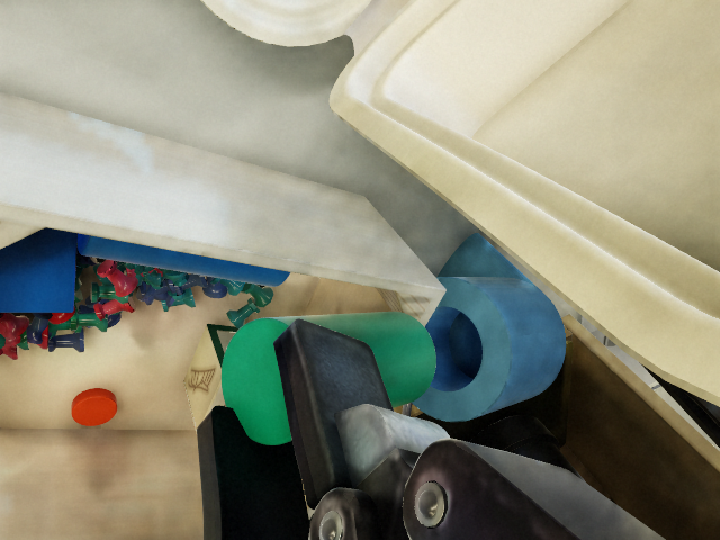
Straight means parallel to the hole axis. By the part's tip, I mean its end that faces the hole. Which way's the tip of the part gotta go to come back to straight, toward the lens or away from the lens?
Toward

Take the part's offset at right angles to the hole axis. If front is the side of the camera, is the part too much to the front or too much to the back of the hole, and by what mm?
Too much to the front, 5.8 mm.
